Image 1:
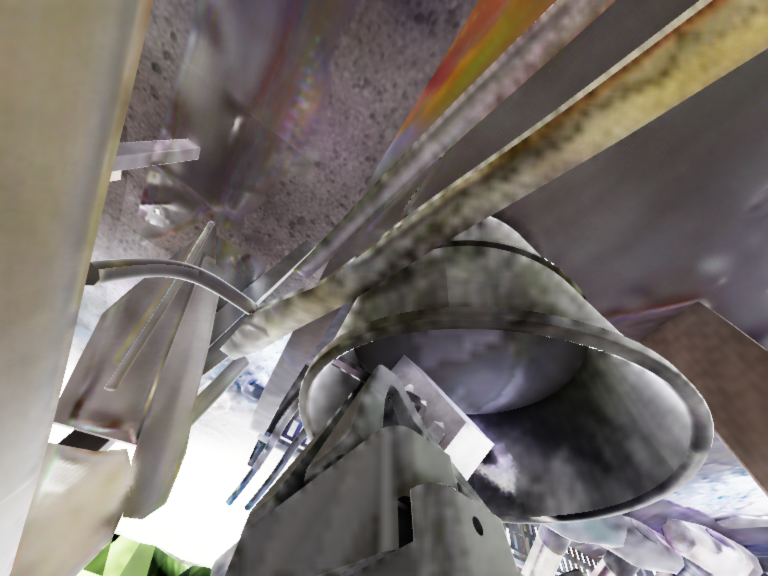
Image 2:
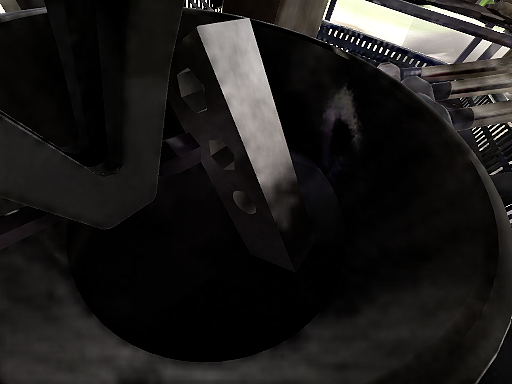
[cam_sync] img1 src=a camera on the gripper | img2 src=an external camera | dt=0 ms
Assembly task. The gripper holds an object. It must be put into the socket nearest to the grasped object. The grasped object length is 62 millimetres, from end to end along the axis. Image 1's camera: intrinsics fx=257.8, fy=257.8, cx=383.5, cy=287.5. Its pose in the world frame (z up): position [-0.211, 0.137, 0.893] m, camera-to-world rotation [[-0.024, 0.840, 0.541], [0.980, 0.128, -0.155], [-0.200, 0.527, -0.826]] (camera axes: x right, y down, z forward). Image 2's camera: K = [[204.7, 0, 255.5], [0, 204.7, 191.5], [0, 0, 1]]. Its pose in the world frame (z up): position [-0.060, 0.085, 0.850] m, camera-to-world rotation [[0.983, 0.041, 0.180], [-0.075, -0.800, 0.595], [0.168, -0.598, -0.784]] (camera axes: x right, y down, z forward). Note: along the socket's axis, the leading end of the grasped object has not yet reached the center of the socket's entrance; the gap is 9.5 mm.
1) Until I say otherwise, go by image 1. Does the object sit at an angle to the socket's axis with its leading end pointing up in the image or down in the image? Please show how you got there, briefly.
Leading end at [414, 406]
50 mm back along its center line: [347, 366]
If it were straight, that would be at [350, 356]
The difference has a component of 9.9 px down in the image
At about 1.97 px/mm, that's 9.9 / 1.97 = 5.0 mm
Its back end leans asin(5.0 / 50) = 6° that way, so its leading end points up in the image
Answer: up
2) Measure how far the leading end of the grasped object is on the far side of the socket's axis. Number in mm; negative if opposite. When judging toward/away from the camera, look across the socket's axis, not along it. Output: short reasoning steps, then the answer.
Image 1: leading end at [414, 406], socket at [418, 410]
Image 2: leading end at [190, 148], socket at [221, 155]
Let g be the gap along the axis, d the offset away from image 1's camera, and s the offset downward in image 1
s ≈ -0.2 mm
In image 1 it looks 3.1 mm out along the axis: 0.82 g + 0.58 d = 3.1
In image 2 it looks -7.9 mm across the axis (down is positive): 0.99 d + 0.12 s = -7.9
Solving: g = 9.4 mm, d = -8.0 mm
Answer: -8.0
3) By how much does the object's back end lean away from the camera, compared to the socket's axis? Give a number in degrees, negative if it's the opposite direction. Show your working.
If it were straight, the object would be seen about 56° from end-on
It's seen about 51° from end-on
Its back end leans 56 - 51 = 5° closer to the camera, so its leading end points farther from the camera
Answer: -5
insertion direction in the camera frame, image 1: [0.72, 0.65, 0.24]
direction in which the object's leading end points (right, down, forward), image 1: [0.74, 0.57, 0.35]
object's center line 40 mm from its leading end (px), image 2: [43, 213]
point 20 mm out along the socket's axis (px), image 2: [179, 184]
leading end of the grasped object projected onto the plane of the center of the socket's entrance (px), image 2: [209, 136]
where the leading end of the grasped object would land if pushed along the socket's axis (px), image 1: [425, 414]
